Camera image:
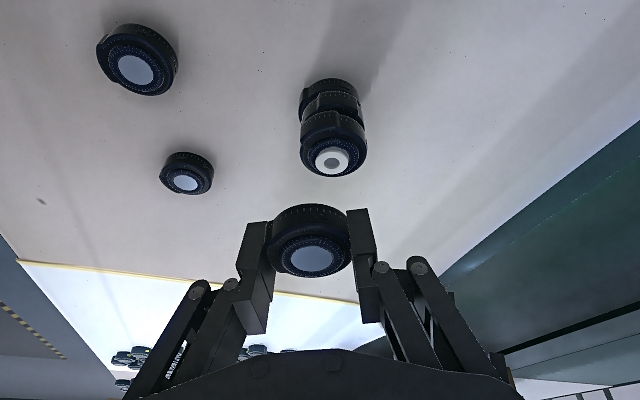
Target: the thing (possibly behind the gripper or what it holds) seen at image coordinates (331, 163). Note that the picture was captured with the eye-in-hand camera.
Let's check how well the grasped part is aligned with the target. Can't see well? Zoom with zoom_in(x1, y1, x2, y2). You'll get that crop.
zoom_in(190, 130, 370, 310)
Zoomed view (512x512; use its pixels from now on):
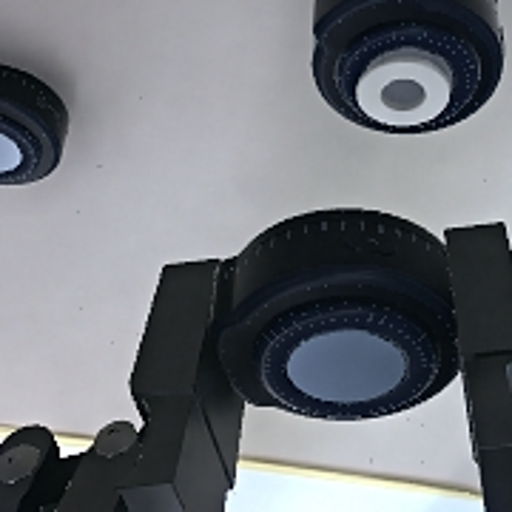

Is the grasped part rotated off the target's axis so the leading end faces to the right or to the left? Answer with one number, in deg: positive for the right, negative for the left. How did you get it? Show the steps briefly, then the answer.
Leading end at [338, 290]
10 mm back along its center line: [338, 354]
If it were straight, that would be at [336, 361]
The difference has a component of 2.6 px to the right
At about 8.43 px/mm, that's 2.6 / 8.43 = 0.3 mm
Its tail end leans asin(0.3 / 10) = 2° that way, so its leading end points to the left
Answer: -2

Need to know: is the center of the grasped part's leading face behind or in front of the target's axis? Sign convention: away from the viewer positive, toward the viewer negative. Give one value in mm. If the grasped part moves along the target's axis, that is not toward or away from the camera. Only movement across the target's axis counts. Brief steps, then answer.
Leading end at [338, 290], target at [403, 96]
Gap along the axis ≈ 36.6 mm
Pushed straight on, it lands at [345, 81]
Its miss has a component of 13.8 px toward the viewer
Scale that way ≈ 4.71 px/mm
Offset = 13.8 / 4.71 = 2.9 mm
Answer: -2.9

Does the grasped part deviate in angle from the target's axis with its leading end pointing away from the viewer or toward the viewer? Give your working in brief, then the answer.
Leading end at [338, 290]
10 mm back along its center line: [338, 354]
If it were straight, that would be at [336, 361]
The difference has a component of 5.7 px toward the viewer
At about 4.12 px/mm, that's 5.7 / 4.12 = 1.4 mm
Its tail end leans asin(1.4 / 10) = 8° that way, so its leading end points away from the viewer
Answer: away
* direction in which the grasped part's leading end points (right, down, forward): [-0.02, -0.69, 0.72]
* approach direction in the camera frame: [0.01, -0.79, 0.62]
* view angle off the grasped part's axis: 49°
